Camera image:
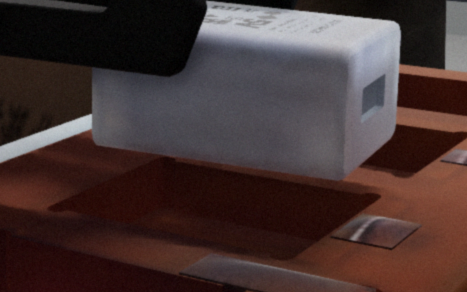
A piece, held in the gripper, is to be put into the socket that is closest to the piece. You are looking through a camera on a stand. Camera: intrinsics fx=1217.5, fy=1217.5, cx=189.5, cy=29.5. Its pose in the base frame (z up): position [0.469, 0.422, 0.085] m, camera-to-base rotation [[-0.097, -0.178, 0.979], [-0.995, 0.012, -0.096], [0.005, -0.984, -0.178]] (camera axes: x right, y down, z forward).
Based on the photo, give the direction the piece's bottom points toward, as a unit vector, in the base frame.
[0.01, 0.01, -1.00]
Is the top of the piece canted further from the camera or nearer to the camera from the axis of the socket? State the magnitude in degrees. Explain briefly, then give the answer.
If it were straight, the piece would be seen about 74° from end-on
It's seen about 74° from end-on
Its top leans 74 - 74 = 0°
Final answer: 0 deg
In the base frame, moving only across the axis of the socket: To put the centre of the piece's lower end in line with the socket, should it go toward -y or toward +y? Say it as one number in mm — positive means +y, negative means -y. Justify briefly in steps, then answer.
Move to the right ≈ -5.4 mm, along [-0.14, -0.99, 0.00]
Move further from the camera ≈ -8.9 mm, along [0.99, -0.14, 0.00]
y: -5.4 × -0.99 + -8.9 × -0.14 = 6.6 mm
Final answer: 6.6
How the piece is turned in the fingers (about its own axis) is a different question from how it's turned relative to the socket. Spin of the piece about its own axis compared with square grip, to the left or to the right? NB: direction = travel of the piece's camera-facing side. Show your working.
Across its bottom, its midline runs from (136, 127) to (370, 159)
Square in the fingers, that would run from (144, 124) to (364, 164)
So it's rolled about 7° to the right
Final answer: right
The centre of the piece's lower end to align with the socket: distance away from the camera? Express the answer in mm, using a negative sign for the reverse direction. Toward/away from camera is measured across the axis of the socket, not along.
-8.9
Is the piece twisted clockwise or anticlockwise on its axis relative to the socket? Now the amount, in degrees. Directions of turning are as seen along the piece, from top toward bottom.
6 deg anticlockwise
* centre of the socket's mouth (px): (217, 201)
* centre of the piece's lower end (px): (248, 143)
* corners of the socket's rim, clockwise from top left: (42, 208), (162, 155), (386, 195), (289, 262)
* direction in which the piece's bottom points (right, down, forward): [-0.01, 0.98, 0.19]
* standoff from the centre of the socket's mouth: 8.3 mm
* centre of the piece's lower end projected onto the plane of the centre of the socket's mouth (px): (247, 187)
